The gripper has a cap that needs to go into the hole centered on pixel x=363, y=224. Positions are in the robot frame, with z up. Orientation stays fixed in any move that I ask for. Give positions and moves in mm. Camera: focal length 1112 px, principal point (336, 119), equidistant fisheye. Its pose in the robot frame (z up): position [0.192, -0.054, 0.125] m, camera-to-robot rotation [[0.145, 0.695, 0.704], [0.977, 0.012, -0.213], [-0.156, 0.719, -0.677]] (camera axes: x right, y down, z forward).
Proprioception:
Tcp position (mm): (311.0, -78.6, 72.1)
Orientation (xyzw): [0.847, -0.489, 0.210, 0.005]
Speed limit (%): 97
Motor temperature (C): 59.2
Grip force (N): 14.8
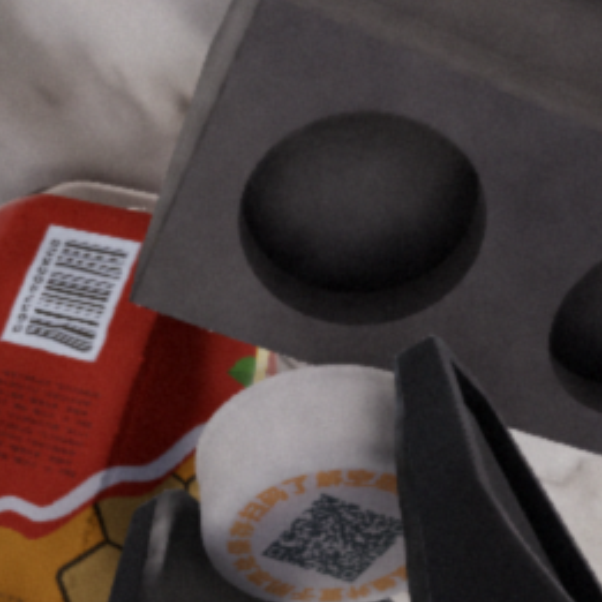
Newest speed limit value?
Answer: 97%
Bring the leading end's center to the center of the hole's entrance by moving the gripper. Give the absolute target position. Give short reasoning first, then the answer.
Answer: Now at (311.0, -78.6, 72.1)
Move by (-8.4, 1.3, -28.5)
x: 311.0 - 8.4 = 302.6
y: -78.6 + 1.3 = -77.3
z: 72.1 - 28.5 = 43.6
Answer: (302.6, -77.3, 43.6)
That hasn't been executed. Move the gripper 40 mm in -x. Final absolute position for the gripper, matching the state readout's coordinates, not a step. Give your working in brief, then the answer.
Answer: Now at (311.0, -78.6, 72.1)
Move by (-40.0, 0.0, 0.0)
x: 311.0 - 40.0 = 271.0
y: -78.6 + 0.0 = -78.6
z: 72.1 + 0.0 = 72.1
Answer: (271.0, -78.6, 72.1)
